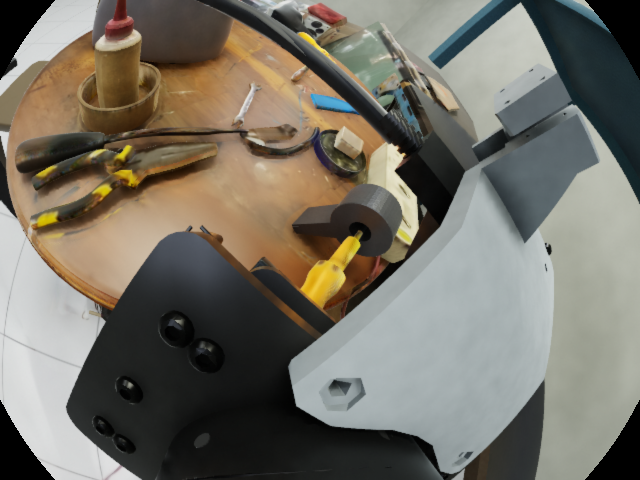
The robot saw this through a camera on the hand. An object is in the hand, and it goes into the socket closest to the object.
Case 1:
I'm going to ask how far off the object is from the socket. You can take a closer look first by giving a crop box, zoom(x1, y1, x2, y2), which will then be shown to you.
zoom(310, 200, 410, 300)
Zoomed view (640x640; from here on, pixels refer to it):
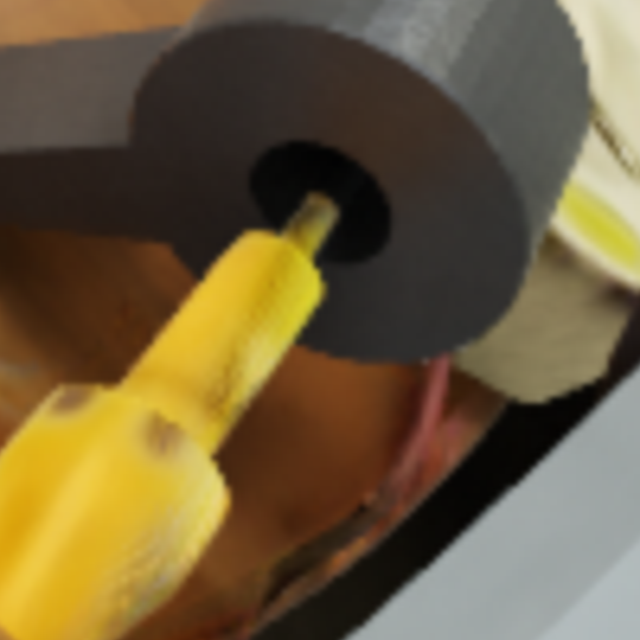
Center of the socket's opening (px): [319, 204]
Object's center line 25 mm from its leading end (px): [214, 359]
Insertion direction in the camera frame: [0.48, -0.62, 0.61]
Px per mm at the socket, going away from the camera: 6.2
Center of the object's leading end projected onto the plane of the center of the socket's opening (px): [323, 207]

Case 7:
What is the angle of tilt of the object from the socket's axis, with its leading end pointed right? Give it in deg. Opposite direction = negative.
3

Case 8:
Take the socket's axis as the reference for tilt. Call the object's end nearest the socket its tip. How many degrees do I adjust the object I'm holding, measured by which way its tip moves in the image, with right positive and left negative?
-3°

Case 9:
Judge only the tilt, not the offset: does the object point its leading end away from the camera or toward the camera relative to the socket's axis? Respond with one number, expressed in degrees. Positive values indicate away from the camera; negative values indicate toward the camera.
-4

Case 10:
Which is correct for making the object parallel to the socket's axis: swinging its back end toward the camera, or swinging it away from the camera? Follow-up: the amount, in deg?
4 degrees toward
